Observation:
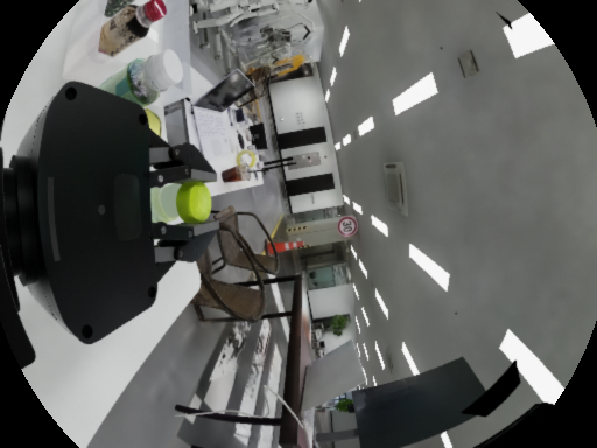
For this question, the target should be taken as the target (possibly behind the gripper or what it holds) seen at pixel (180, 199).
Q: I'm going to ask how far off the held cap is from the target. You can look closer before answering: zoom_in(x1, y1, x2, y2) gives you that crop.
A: zoom_in(120, 150, 240, 270)
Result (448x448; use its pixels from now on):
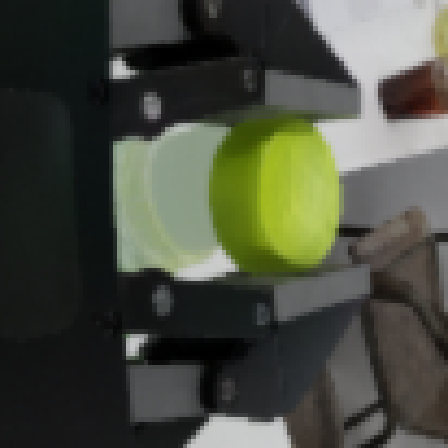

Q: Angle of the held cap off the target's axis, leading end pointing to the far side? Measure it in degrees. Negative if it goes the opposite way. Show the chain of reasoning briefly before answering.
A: Leading end at (258, 197)
10 mm back along its center line: (297, 193)
If it were straight, that would be at (299, 186)
The difference has a component of 3.1 px to the near side
At about 2.39 px/mm, that's 3.1 / 2.39 = 1.3 mm
Its tail end leans asin(1.3 / 10) = 7° that way, so its leading end points to the far side
Final answer: 7

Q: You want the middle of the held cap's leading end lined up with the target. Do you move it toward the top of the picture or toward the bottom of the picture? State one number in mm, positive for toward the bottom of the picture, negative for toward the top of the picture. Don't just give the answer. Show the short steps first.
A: Leading end at (258, 197), target at (224, 182)
Gap along the axis ≈ 11.0 mm
Pushed straight on, it lands at (215, 208)
Its miss has a component of 22.7 px toward the bottom of the picture
Scale that way ≈ 4.87 px/mm
Offset = 22.7 / 4.87 = 4.7 mm
Final answer: -4.7

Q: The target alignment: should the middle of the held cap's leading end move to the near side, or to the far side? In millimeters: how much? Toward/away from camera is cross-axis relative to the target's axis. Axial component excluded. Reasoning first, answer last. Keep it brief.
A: Leading end at (258, 197), target at (224, 182)
Gap along the axis ≈ 11.0 mm
Pushed straight on, it lands at (215, 208)
Its miss has a component of 14.3 px to the near side
Scale that way ≈ 2.59 px/mm
Offset = 14.3 / 2.59 = 5.5 mm
Final answer: 5.5 mm to the far side

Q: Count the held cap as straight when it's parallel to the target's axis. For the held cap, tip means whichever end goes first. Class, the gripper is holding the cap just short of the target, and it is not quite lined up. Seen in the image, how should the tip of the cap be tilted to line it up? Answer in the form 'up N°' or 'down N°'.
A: down 7°

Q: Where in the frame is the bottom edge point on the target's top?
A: (238, 243)

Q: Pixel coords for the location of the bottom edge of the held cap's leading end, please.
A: (269, 273)

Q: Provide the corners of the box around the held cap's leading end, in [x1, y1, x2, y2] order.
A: [208, 119, 301, 275]

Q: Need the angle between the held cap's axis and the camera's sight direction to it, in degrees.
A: 52
